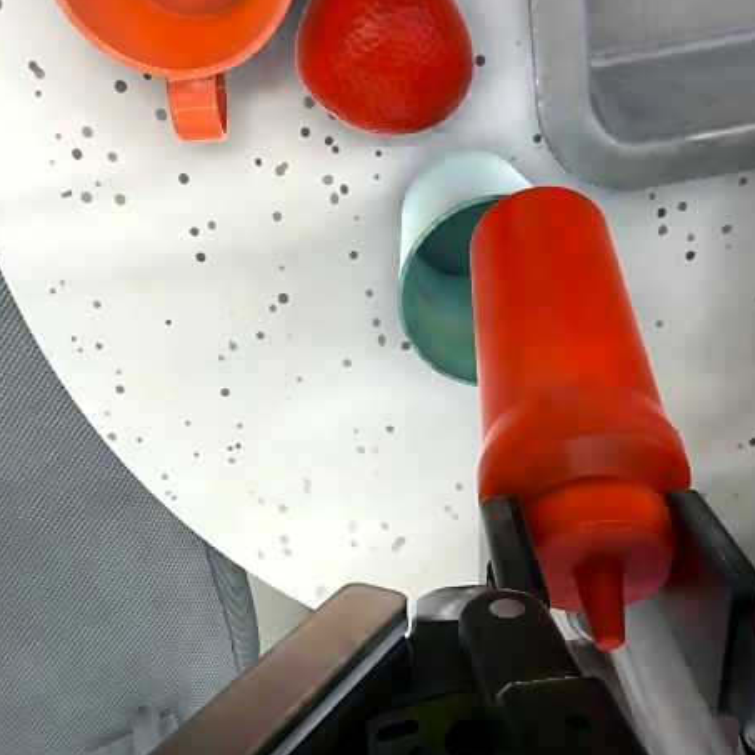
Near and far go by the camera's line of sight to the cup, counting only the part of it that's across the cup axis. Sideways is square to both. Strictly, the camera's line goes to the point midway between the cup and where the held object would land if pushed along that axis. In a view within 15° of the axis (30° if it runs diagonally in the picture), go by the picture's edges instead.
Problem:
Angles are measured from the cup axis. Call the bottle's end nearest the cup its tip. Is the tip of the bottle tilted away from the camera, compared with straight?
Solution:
No
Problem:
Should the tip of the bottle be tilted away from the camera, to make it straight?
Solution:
Yes
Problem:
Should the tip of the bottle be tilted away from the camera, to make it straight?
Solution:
Yes
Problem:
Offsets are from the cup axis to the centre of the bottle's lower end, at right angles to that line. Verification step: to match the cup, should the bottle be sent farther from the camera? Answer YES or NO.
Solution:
YES
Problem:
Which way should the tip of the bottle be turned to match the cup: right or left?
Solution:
Left
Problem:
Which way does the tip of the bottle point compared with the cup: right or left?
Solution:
Right
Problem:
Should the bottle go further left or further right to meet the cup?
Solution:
left
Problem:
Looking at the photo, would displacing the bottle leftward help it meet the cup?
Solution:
Yes
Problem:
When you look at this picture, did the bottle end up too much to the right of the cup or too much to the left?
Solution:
right
